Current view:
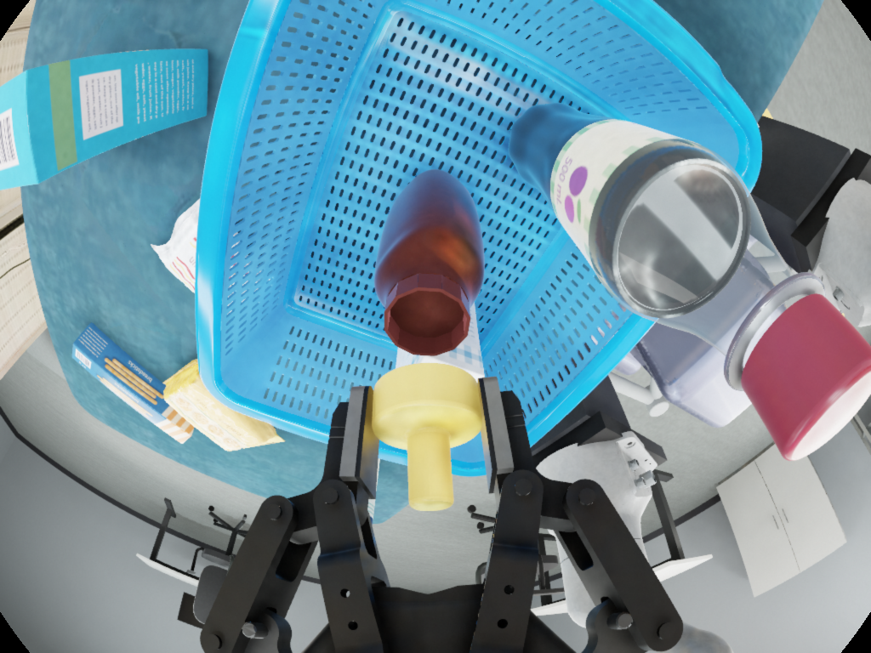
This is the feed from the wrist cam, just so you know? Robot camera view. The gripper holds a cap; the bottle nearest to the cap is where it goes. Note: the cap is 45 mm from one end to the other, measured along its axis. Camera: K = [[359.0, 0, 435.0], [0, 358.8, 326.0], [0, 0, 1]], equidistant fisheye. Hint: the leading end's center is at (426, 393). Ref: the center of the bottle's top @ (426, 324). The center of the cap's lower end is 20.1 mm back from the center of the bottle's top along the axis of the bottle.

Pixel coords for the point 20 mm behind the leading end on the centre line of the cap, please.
(428, 440)
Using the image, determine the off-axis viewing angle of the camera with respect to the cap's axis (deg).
58.7
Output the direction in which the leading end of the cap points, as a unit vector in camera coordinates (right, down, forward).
[-0.05, -0.74, 0.67]
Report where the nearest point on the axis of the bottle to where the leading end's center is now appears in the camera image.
(425, 359)
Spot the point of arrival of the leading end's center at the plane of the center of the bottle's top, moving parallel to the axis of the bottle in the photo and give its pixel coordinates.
(427, 357)
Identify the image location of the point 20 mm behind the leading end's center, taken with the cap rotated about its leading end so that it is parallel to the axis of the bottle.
(424, 435)
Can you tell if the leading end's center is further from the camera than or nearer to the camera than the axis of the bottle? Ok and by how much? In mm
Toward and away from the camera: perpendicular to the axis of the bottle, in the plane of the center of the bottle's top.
18 mm further
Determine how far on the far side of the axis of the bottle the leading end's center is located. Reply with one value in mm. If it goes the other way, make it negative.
18
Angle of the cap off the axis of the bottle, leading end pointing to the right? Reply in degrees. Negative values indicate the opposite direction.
-3.7
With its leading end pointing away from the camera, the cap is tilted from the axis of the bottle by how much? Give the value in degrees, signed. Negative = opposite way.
-9.7
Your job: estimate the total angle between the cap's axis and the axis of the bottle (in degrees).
10.4
